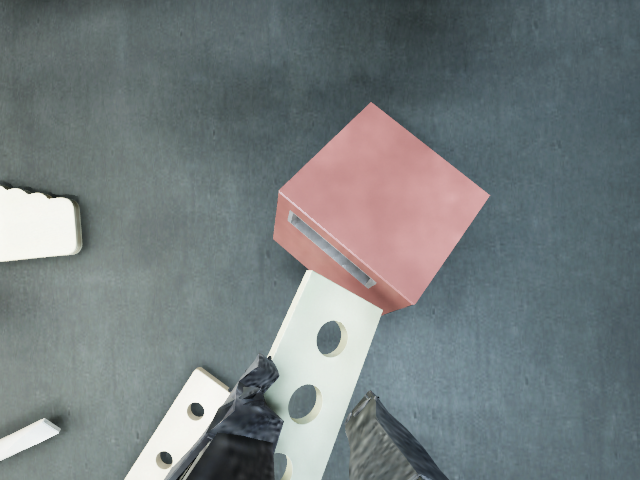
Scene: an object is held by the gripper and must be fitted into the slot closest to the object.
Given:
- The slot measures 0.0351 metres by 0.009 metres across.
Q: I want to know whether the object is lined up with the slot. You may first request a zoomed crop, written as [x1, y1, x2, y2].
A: [140, 110, 490, 460]
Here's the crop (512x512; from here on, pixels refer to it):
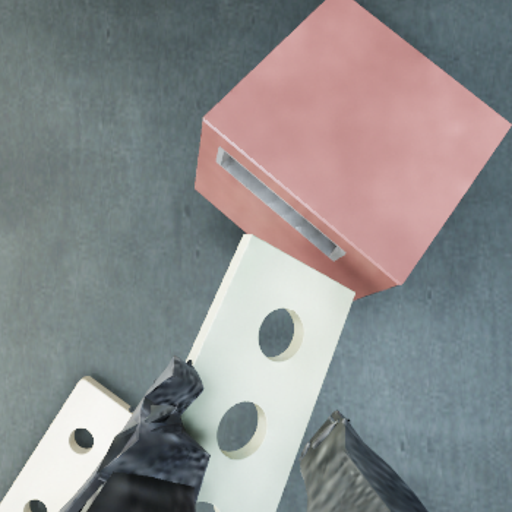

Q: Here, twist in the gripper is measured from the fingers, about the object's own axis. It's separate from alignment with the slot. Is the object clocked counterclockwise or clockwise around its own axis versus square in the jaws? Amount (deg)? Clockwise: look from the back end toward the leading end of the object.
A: 3.3° clockwise

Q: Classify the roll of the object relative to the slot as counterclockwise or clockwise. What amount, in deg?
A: 23.2° clockwise

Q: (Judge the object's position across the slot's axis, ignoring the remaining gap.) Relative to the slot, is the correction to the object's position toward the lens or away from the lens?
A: Away from the lens

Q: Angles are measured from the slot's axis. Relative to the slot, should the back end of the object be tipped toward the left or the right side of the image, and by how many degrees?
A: Toward the left side, 16.3 degrees

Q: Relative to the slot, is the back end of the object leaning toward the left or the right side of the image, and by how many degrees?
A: Toward the right side, 16.3 degrees

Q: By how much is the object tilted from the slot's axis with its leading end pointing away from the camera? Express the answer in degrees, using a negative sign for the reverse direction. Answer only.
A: -6.1

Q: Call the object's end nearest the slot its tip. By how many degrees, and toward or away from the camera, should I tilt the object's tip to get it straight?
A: 6.1 degrees, away from the camera.

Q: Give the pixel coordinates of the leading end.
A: (302, 263)

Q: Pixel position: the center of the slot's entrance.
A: (277, 205)

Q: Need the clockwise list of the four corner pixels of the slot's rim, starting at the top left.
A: (223, 150), (341, 249), (329, 257), (220, 165)

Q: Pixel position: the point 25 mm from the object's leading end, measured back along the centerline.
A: (256, 373)

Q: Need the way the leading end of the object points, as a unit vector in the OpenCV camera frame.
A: [0.40, -0.88, 0.27]

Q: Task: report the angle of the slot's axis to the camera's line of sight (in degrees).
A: 69.2

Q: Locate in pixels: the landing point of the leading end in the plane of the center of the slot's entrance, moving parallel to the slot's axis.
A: (324, 236)

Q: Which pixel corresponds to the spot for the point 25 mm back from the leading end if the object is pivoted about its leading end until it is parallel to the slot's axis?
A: (228, 355)
